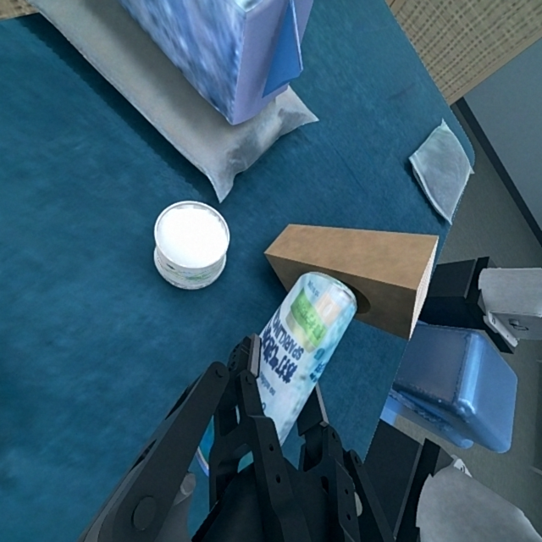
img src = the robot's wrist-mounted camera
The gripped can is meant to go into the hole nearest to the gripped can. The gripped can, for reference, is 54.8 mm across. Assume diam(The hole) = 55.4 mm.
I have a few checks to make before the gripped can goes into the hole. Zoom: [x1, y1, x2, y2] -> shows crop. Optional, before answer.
[190, 150, 480, 440]
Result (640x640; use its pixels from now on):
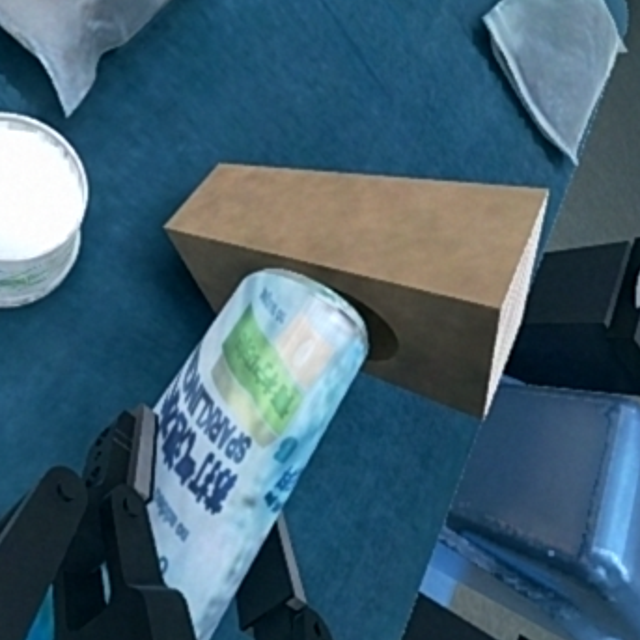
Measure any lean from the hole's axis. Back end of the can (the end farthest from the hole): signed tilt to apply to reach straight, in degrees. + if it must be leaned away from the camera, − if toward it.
-6°
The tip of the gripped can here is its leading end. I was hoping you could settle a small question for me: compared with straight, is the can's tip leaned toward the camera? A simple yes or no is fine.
Yes
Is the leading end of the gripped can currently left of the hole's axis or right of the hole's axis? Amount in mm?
13.2 mm left
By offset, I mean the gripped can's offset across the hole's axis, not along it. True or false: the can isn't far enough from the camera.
True
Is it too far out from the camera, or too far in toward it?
Too far in toward the camera, 25.1 mm.
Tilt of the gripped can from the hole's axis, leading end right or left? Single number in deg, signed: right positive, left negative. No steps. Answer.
0
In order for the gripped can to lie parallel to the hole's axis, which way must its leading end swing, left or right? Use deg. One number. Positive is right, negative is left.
0
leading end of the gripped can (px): (308, 305)
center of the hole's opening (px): (335, 323)
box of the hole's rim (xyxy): [281, 282, 399, 360]
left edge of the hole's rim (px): (281, 292)
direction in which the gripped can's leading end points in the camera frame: [0.58, -0.77, 0.28]
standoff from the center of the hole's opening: 11.7 mm
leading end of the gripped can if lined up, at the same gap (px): (323, 343)
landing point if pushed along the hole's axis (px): (321, 283)
